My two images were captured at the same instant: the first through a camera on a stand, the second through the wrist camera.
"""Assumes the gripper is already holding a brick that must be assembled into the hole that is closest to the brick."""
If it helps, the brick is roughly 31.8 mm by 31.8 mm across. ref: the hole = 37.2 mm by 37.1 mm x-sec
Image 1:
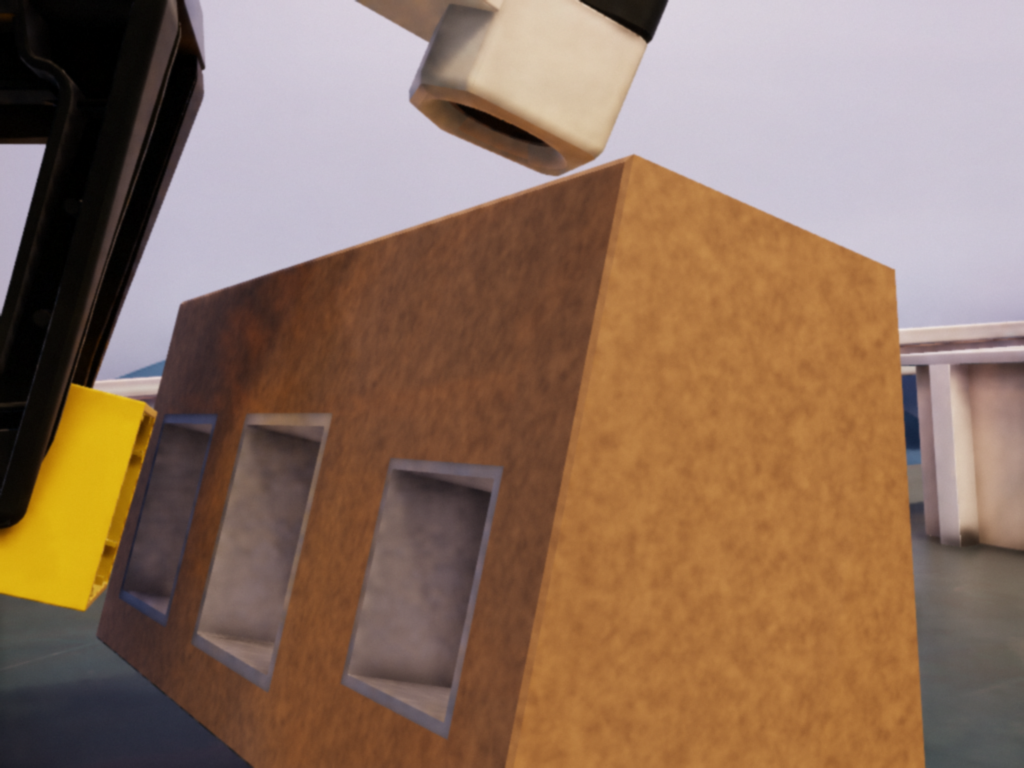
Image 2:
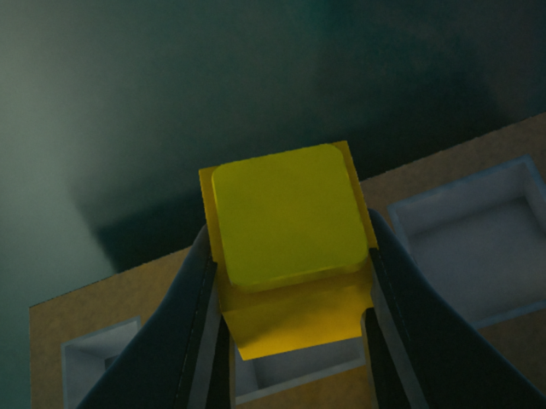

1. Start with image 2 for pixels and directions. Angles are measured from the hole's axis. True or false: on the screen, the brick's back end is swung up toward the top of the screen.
True
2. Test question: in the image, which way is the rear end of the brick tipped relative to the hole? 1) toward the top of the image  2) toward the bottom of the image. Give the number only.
1
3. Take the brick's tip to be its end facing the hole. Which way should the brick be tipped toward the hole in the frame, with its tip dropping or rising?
rising
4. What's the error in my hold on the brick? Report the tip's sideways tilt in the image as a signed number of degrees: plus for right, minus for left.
-17°
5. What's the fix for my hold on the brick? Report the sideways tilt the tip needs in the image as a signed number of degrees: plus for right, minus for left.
17°
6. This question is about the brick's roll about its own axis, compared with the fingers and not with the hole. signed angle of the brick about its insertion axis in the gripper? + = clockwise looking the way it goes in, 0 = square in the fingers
-9°
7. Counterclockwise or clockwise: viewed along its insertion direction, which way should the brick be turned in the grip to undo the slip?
It should be turned clockwise in the grip.
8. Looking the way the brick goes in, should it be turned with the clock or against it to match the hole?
Against it
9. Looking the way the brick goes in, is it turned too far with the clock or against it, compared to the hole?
With it
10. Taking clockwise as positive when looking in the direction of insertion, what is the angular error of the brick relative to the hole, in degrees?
2°
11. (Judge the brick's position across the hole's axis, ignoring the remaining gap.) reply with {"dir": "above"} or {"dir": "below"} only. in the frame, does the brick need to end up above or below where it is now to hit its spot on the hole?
{"dir": "below"}
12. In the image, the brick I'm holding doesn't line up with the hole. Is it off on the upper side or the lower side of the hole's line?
upper
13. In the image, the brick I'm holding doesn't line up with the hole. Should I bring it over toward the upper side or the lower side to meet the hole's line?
lower
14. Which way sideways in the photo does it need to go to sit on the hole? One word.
left
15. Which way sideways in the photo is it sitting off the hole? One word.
right
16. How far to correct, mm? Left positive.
10 mm
